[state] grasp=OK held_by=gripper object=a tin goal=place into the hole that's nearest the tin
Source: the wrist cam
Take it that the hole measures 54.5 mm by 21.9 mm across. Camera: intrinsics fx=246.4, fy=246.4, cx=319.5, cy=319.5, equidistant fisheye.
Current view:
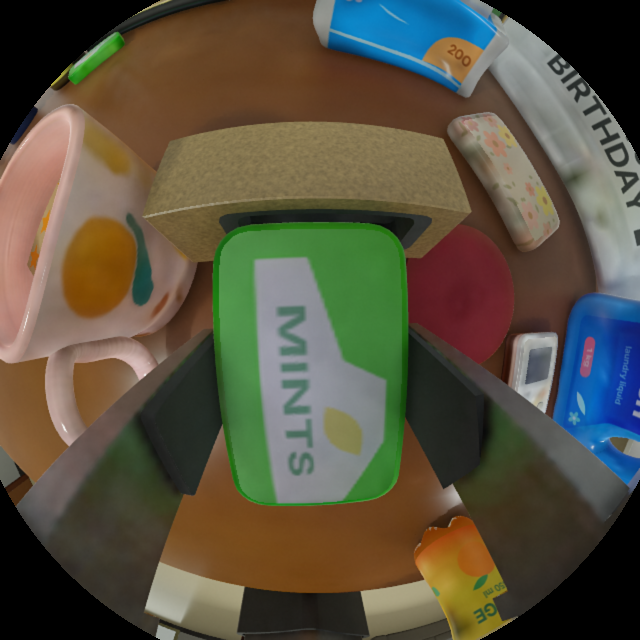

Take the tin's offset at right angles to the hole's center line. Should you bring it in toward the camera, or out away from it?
Out away from it
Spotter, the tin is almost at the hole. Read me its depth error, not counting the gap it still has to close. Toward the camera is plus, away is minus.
+6.4 mm
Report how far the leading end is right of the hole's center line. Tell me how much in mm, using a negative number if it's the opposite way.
-5.5
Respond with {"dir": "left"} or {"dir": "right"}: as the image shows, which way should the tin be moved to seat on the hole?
{"dir": "right"}
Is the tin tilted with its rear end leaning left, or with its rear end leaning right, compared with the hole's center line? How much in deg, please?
0°
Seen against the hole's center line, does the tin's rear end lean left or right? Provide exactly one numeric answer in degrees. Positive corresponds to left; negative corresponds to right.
0
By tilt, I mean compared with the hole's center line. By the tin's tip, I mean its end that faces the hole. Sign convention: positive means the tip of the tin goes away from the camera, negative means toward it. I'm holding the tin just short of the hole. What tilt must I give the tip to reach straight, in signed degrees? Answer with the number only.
10
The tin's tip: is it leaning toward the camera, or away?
toward
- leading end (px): (309, 230)
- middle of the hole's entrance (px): (326, 231)
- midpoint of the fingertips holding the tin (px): (311, 364)
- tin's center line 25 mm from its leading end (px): (310, 315)
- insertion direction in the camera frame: [-0.03, -0.99, 0.15]
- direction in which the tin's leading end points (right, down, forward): [-0.02, -1.00, -0.02]
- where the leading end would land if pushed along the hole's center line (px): (308, 222)
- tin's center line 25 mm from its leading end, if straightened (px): (310, 314)
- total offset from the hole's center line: 8.4 mm
